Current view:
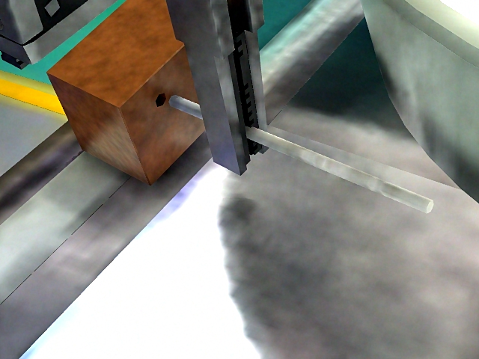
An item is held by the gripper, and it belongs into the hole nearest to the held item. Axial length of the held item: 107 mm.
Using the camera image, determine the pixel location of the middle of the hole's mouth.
[160, 100]
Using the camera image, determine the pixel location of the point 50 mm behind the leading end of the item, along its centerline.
[281, 145]
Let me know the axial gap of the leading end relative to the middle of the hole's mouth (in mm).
0.3 mm
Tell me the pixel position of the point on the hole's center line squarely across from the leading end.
[161, 100]
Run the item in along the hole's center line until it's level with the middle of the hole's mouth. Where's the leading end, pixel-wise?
[172, 100]
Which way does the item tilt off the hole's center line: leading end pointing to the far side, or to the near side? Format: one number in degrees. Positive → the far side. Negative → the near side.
2
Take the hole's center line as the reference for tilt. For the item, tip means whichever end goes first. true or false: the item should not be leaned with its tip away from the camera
true
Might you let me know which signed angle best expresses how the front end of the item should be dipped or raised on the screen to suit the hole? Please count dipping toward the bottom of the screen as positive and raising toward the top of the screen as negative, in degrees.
-2°
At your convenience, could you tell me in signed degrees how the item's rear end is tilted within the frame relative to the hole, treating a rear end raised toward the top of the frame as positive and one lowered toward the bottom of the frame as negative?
+2°
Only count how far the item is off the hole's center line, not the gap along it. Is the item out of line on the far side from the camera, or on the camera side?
On the far side from the camera, 6.2 mm.
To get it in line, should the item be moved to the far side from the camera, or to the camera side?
To the camera side, 6.2 mm.
